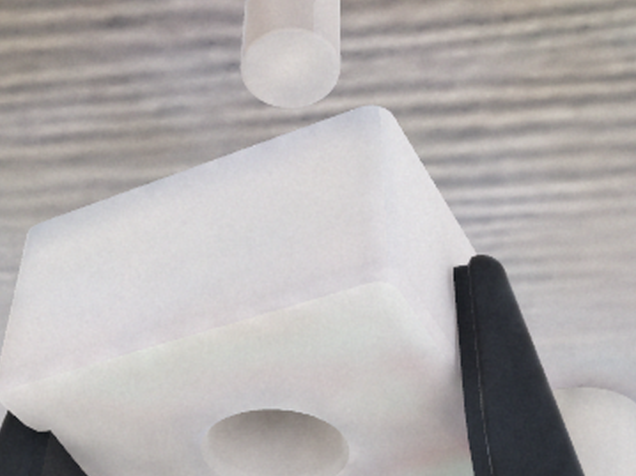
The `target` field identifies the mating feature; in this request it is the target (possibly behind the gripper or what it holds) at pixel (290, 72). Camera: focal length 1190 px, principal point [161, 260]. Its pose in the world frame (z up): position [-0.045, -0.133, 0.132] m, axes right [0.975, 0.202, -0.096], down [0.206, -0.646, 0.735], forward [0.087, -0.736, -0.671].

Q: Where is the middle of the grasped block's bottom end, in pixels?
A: [278, 283]

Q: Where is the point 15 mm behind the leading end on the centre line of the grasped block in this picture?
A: [274, 444]

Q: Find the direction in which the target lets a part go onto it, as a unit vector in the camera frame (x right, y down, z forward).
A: [0.10, -0.74, 0.67]

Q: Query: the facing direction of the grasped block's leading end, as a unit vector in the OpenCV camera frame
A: [0.08, -0.75, 0.66]

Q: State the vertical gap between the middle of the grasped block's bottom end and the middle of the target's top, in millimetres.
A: 19.8 mm

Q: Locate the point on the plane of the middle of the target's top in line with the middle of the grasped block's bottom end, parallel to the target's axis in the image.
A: [285, 118]

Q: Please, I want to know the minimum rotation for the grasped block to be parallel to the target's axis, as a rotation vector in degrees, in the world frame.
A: [-1, -1, 0]

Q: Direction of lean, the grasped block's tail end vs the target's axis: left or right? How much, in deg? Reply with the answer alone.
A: right, 1 degree

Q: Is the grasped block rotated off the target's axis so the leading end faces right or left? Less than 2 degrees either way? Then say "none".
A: none

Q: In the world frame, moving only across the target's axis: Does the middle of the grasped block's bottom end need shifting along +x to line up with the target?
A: no

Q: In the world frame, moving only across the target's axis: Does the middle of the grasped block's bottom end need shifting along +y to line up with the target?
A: yes

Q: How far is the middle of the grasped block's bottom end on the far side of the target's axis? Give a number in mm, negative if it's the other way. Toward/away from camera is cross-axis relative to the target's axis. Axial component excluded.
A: 5.3

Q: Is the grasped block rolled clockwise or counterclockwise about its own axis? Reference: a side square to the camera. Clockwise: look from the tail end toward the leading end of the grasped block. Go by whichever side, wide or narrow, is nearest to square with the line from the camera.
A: counterclockwise

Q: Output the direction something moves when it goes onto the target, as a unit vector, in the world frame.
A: [0.00, 0.00, -1.00]

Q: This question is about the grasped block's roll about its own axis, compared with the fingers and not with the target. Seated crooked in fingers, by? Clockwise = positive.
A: -9°

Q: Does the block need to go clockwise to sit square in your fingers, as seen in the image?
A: Yes

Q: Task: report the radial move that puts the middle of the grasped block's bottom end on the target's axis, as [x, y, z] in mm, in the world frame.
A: [-1.0, 5.2, 0.0]

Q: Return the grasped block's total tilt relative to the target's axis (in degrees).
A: 1 degree
